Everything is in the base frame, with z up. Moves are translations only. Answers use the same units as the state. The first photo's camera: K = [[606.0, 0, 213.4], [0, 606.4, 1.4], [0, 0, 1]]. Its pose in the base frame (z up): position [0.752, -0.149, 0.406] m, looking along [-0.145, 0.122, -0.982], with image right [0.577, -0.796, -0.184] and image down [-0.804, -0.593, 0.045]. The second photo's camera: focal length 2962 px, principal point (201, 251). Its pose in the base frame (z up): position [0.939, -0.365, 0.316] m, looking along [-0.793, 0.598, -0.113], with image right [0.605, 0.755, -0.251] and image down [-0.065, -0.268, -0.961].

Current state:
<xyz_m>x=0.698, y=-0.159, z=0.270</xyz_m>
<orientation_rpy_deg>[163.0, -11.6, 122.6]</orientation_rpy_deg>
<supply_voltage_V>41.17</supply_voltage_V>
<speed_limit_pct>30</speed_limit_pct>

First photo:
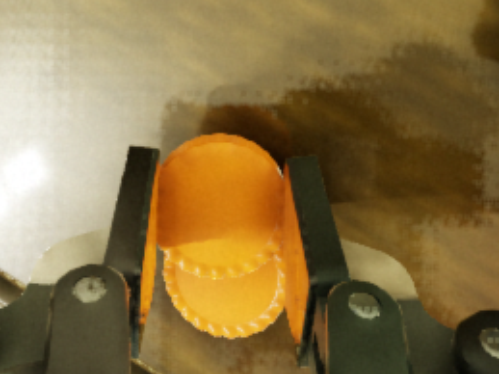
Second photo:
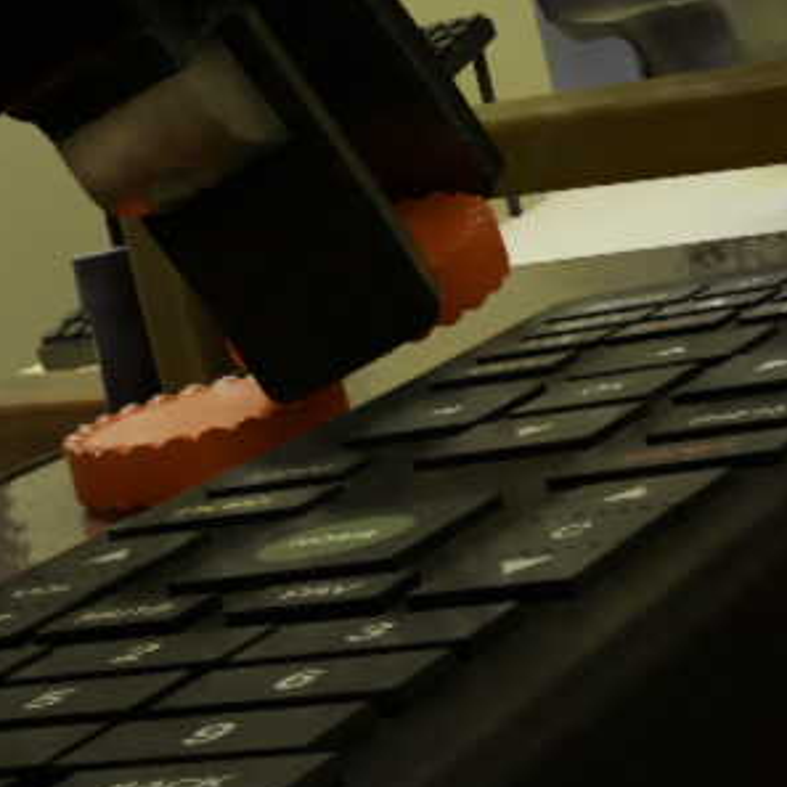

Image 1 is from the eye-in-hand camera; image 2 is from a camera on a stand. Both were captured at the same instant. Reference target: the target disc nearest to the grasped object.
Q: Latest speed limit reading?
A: 30%

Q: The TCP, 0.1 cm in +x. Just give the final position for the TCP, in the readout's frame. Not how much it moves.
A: x=0.699, y=-0.159, z=0.270
